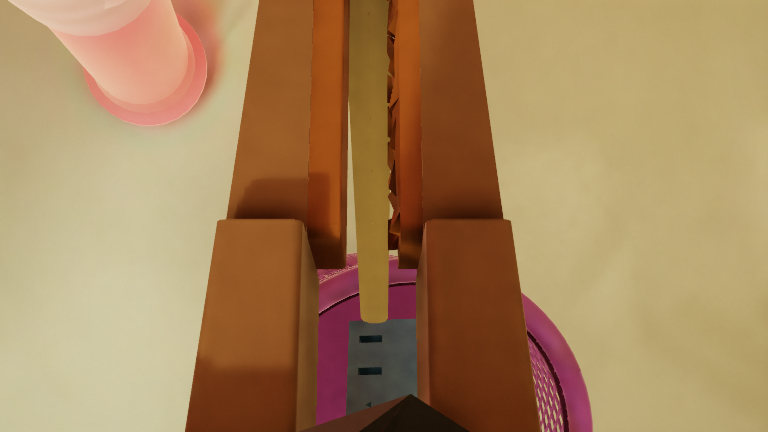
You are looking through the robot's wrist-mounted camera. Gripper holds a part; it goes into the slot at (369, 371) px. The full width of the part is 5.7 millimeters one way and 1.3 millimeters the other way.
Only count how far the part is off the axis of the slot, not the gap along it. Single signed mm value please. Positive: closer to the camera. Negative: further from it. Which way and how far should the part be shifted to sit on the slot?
-13
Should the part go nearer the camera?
No
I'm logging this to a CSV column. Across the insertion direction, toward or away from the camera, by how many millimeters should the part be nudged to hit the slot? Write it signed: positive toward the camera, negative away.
-13
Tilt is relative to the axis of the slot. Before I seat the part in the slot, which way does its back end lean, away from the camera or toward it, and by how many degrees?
Toward the camera, by 4 degrees.
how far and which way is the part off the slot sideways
4 mm right
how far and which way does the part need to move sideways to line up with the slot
4 mm left
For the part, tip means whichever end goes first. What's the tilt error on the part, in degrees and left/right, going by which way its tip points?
5° left
